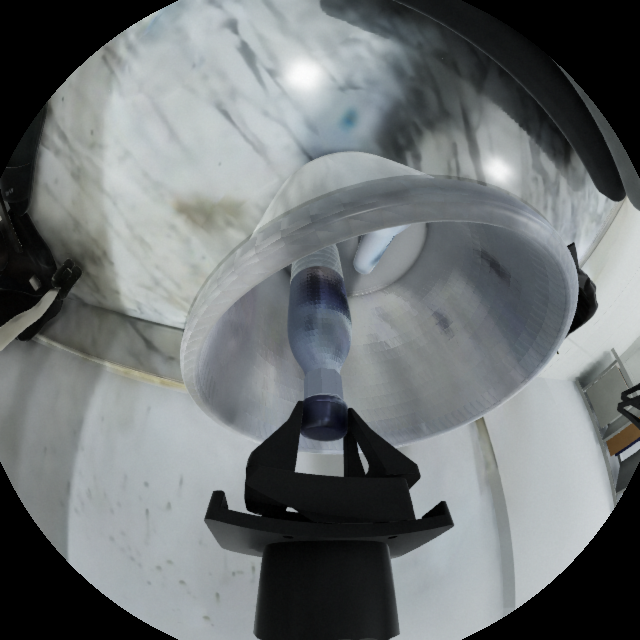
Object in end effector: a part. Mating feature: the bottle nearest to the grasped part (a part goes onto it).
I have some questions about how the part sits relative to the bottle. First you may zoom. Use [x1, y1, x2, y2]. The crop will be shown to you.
[270, 370, 370, 470]
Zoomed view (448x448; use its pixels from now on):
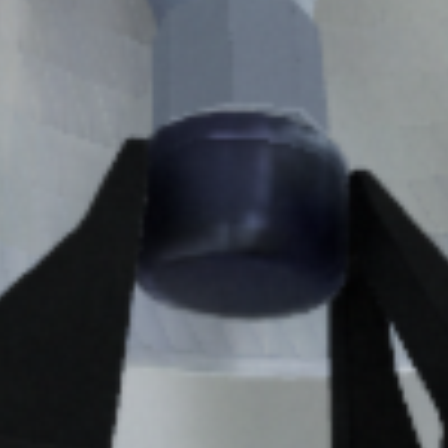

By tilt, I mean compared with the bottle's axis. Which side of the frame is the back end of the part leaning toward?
Left

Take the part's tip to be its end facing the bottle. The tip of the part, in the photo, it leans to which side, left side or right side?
right

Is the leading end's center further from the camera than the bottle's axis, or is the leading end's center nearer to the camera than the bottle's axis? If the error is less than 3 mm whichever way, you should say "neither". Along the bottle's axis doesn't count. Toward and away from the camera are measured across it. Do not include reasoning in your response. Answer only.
neither

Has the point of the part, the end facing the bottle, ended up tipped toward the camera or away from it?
Away from it

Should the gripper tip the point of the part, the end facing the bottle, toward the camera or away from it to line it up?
Toward the camera

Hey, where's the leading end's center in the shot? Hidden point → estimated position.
(243, 156)

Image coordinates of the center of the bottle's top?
(241, 139)

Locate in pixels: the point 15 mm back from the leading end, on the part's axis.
(238, 237)

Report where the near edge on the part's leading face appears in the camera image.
(241, 103)

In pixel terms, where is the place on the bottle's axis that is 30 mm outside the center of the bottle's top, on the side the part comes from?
(251, 311)

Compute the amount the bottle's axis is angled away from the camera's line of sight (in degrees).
66

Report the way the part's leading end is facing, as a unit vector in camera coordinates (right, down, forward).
[0.06, -0.64, 0.77]

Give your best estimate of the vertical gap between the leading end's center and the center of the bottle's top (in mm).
3.2

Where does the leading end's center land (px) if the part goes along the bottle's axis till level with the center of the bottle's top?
(242, 139)

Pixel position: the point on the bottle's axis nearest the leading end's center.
(242, 156)
